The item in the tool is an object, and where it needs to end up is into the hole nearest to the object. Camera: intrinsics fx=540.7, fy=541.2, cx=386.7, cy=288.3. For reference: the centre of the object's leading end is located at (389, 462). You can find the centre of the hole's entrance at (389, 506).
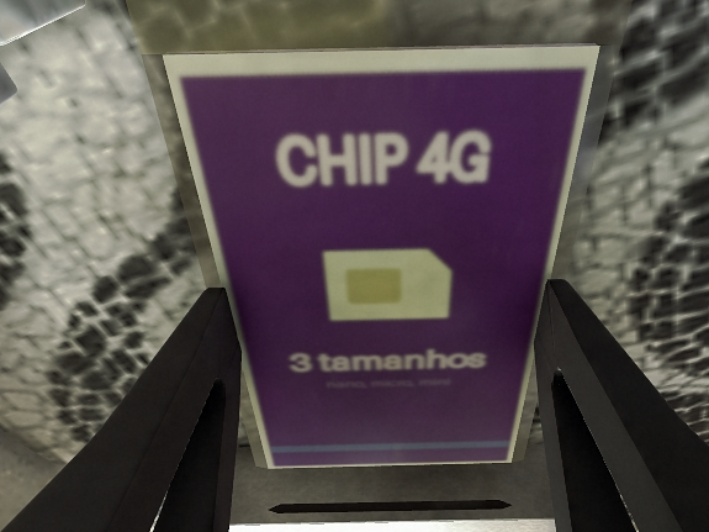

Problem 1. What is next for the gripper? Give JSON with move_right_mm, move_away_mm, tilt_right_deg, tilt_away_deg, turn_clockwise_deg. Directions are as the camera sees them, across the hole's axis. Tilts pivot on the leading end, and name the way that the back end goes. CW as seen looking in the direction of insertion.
{"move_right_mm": -0.3, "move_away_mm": 0.3, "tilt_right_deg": 0, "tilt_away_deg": -1, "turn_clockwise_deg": 0}
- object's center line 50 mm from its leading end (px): (386, 295)
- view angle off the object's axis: 34°
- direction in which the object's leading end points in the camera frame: [0.01, 0.79, 0.61]
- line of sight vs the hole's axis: 29°
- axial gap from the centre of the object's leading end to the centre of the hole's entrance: 20 mm
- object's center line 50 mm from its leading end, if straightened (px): (385, 298)
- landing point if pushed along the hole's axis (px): (391, 507)
